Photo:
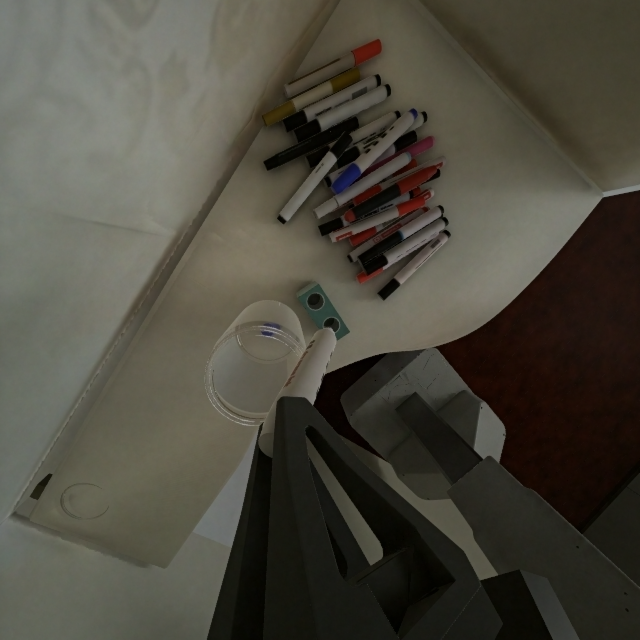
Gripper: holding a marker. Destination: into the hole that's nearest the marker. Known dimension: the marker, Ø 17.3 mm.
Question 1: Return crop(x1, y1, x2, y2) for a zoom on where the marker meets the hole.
crop(280, 260, 390, 370)
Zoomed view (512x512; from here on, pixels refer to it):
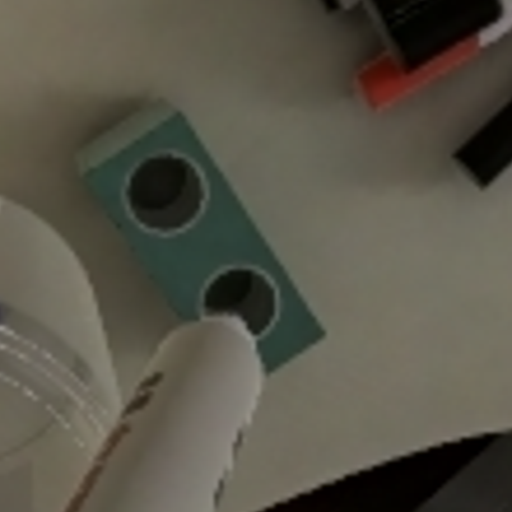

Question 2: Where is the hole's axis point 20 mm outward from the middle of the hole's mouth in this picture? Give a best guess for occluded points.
(173, 204)

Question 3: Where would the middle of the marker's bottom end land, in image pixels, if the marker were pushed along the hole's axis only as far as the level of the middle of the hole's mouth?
(151, 196)

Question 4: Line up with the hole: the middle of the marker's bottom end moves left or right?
right

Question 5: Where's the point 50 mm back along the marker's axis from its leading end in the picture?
(171, 448)

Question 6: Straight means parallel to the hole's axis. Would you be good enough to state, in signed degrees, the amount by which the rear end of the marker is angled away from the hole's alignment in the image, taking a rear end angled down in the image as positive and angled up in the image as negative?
+7.2°

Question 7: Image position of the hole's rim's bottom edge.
(165, 231)

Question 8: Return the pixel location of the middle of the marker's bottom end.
(235, 317)

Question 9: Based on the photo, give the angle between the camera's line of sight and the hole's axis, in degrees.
10.6 deg
